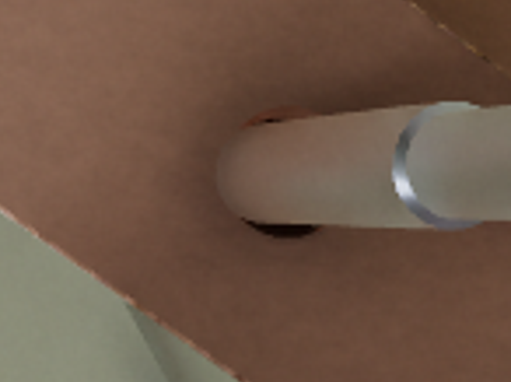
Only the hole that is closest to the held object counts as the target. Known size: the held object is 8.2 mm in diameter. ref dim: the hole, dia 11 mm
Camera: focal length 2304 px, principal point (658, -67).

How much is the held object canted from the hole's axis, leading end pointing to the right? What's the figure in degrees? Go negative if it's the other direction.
-11.2
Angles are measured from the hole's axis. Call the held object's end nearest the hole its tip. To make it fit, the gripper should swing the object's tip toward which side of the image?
Right
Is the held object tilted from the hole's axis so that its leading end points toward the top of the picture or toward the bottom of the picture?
up
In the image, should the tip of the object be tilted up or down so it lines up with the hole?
down
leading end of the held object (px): (264, 173)
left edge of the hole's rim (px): (221, 170)
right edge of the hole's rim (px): (355, 172)
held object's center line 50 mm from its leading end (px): (457, 165)
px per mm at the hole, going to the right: 12.0
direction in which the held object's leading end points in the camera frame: [-0.40, 0.10, 0.91]
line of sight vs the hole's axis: 5.0°
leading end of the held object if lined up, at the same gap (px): (290, 170)
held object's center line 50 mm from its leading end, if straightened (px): (306, 125)
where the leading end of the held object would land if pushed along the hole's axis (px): (263, 174)
